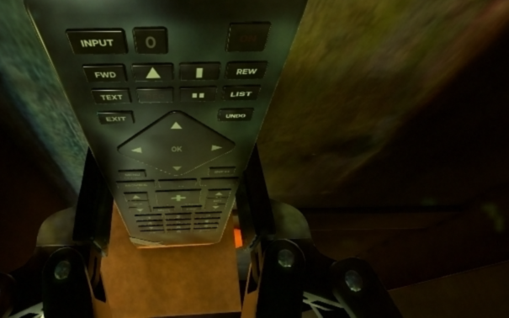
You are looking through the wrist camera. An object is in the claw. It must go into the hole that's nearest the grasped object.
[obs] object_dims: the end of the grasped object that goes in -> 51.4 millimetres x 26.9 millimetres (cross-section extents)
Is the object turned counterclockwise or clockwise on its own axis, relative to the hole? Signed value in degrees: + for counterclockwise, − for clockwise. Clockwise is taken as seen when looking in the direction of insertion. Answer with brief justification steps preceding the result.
Across its leading end, its midline runs from (138, 224) to (214, 222)
Matched to the hole, that would run from (138, 225) to (214, 221)
So it's rolled about 1° clockwise
=> -1
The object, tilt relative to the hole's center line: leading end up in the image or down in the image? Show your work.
Leading end at (176, 223)
50 mm back along its center line: (175, 190)
If it were straight, that would be at (177, 222)
The difference has a component of 32.1 px up in the image
At about 2.17 px/mm, that's 32.1 / 2.17 = 14.8 mm
Its back end leans asin(14.8 / 50) = 17° that way, so its leading end points down in the image
=> down
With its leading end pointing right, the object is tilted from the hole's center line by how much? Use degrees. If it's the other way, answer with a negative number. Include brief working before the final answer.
Leading end at (176, 223)
50 mm back along its center line: (175, 190)
If it were straight, that would be at (177, 222)
The difference has a component of 2.5 px left
At about 2.09 px/mm, that's 2.5 / 2.09 = 1.2 mm
Its back end leans asin(1.2 / 50) = 1° that way, so its leading end points right
=> 1
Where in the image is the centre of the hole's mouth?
(176, 223)
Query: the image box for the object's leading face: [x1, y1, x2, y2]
[137, 202, 216, 247]
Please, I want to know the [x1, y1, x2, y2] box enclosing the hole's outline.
[136, 199, 216, 248]
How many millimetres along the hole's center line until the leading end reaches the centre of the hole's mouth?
Hard to tell from nearly end-on: about 2 to 25 mm. A look from the side would help.
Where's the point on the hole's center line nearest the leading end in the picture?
(176, 222)
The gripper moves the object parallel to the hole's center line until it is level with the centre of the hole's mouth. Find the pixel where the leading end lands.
(176, 223)
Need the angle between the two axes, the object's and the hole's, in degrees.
17°
